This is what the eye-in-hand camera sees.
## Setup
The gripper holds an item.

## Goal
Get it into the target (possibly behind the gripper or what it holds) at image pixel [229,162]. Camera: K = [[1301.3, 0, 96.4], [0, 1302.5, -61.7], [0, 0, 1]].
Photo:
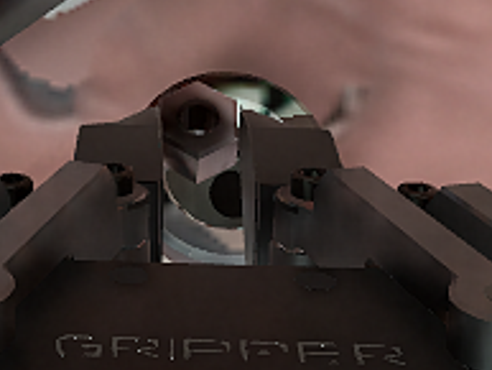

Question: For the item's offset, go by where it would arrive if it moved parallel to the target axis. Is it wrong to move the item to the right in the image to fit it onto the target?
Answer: No

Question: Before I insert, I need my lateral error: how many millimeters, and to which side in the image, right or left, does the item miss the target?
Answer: 6 mm, left

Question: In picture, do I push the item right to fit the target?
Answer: Yes

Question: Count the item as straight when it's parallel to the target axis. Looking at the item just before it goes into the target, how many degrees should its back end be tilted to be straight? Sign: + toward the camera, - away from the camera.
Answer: +8°

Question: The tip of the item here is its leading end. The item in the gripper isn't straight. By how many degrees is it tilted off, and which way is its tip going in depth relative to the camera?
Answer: 8°, tip toward the camera

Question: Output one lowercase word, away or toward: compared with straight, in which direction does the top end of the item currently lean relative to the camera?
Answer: away
